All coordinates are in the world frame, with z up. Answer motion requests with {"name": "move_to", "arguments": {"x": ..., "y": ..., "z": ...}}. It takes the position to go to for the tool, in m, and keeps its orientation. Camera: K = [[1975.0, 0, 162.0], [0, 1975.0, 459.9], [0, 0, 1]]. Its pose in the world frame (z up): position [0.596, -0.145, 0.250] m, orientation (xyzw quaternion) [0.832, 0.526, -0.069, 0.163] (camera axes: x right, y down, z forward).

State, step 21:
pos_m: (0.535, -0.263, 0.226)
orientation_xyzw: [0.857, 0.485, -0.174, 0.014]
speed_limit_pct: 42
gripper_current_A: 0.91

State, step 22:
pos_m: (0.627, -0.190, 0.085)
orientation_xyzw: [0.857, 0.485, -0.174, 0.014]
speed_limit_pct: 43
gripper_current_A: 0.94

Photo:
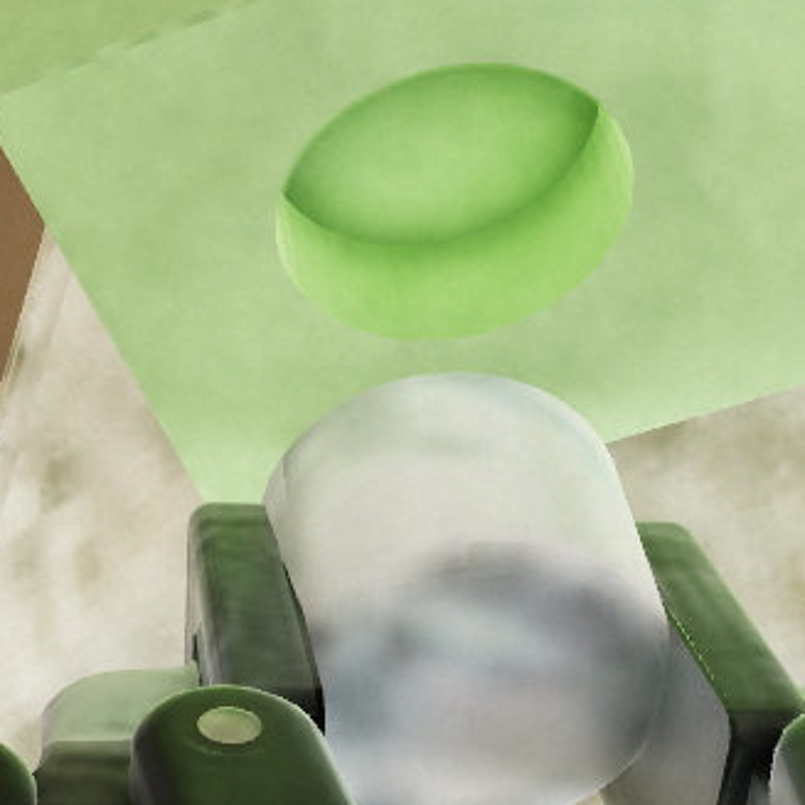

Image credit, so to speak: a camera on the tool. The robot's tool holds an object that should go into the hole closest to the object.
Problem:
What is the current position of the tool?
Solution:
(0.627, -0.190, 0.085)
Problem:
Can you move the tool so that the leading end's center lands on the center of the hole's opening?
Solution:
{"name": "move_to", "arguments": {"x": 0.604, "y": -0.180, "z": 0.068}}
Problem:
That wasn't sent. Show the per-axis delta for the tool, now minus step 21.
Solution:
(0.092, 0.073, -0.141)
